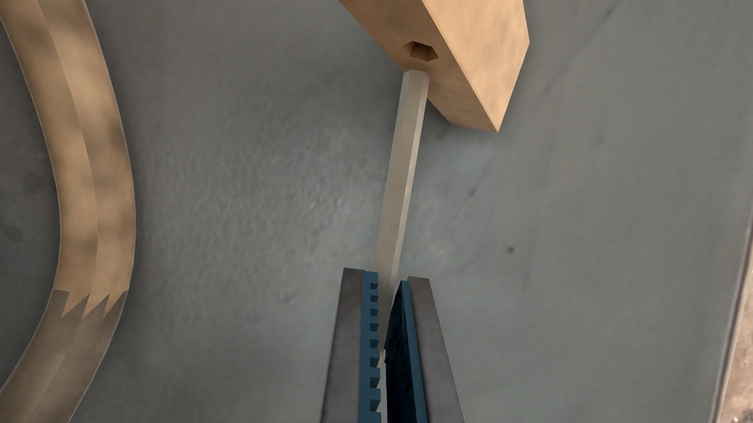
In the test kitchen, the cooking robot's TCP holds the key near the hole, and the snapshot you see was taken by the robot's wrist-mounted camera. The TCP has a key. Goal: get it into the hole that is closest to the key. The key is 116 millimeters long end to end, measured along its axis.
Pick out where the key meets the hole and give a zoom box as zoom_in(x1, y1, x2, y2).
zoom_in(290, 0, 480, 190)
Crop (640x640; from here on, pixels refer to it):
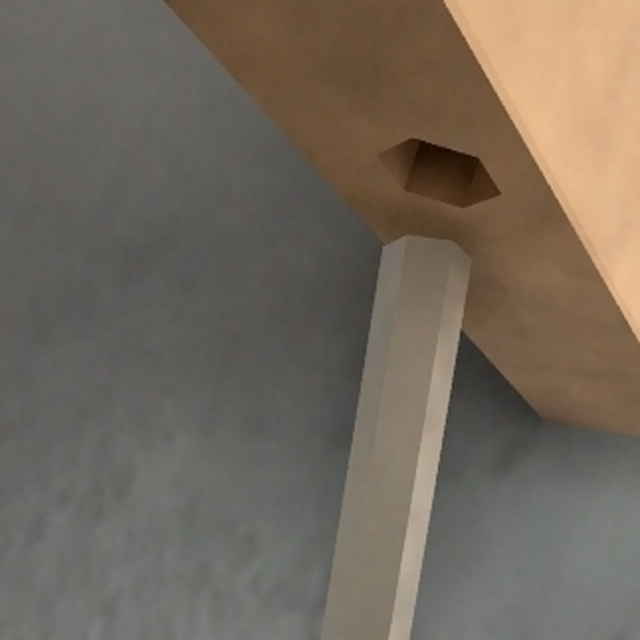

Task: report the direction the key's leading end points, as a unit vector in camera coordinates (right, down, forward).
[0.15, -0.99, -0.08]

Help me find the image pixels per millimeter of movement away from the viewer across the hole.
6.5

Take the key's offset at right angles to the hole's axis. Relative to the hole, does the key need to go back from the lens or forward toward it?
Forward toward the lens, 9 mm.

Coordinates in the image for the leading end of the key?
(427, 252)

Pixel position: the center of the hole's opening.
(439, 174)

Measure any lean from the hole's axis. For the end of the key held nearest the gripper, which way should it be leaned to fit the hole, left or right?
left

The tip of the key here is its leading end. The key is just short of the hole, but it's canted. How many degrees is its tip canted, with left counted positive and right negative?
+9°

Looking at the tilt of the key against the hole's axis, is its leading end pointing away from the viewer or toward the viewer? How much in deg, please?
toward, 1 deg

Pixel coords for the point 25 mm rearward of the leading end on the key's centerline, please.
(378, 564)

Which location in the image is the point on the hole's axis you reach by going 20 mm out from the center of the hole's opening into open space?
(350, 446)

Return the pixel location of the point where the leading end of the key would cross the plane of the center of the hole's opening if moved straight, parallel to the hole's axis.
(434, 229)

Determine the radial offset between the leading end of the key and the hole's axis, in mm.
9 mm
